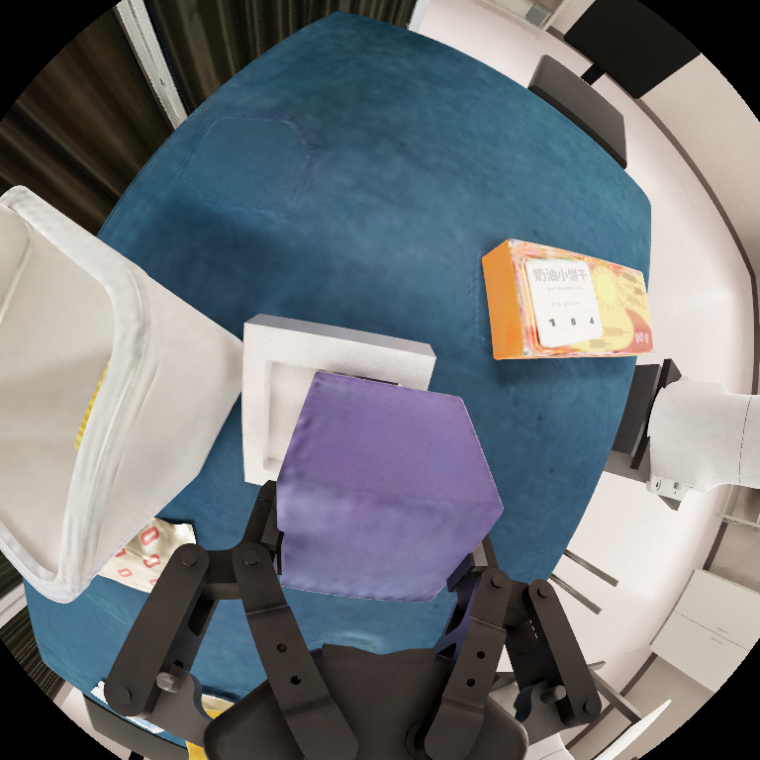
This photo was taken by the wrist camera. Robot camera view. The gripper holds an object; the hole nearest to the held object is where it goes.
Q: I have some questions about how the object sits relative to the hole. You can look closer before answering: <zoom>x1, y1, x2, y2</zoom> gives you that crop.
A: <zoom>140, 240, 570, 670</zoom>
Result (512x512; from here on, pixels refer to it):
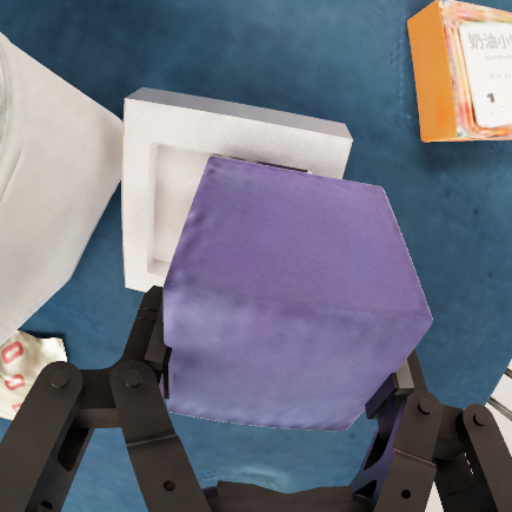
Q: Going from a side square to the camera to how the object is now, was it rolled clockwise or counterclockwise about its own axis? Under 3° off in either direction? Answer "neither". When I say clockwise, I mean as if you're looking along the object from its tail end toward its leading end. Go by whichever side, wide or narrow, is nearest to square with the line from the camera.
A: Clockwise
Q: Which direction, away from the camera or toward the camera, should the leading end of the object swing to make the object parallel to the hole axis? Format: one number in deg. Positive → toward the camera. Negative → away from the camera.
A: -4
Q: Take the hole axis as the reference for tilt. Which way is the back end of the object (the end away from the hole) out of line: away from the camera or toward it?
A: Away from the camera
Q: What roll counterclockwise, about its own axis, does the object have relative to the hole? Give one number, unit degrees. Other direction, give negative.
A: -1
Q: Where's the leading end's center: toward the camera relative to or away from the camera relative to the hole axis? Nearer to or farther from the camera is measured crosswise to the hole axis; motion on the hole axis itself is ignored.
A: Toward
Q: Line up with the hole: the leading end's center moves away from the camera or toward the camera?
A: Away
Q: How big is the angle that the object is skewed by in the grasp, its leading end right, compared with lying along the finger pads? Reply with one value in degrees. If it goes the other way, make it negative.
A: 0
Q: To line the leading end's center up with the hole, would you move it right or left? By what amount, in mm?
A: Left, 28.2 mm
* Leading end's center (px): (281, 241)
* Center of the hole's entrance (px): (219, 228)
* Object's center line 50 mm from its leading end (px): (280, 334)
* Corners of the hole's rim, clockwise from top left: (149, 141), (312, 171), (279, 297), (146, 272)
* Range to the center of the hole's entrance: 17.7 cm
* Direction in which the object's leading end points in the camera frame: [0.00, -0.47, 0.88]
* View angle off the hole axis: 34°
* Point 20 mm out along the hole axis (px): (213, 254)
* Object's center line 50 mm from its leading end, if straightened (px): (280, 327)
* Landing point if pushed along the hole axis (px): (281, 227)
